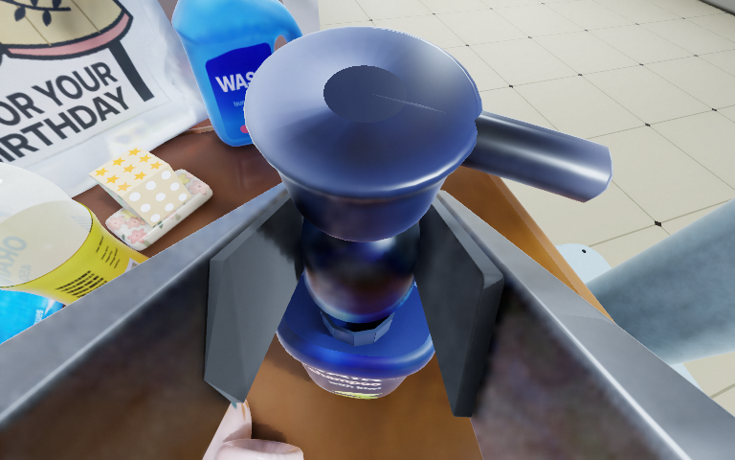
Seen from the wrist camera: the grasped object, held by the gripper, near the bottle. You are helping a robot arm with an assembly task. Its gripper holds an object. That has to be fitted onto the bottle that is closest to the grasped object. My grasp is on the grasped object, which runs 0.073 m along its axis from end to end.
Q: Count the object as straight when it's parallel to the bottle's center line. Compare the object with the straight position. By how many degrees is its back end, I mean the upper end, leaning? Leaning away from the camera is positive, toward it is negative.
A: -7°
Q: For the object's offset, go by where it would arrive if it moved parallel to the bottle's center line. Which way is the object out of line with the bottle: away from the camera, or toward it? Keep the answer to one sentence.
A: It is out of line away from the camera.
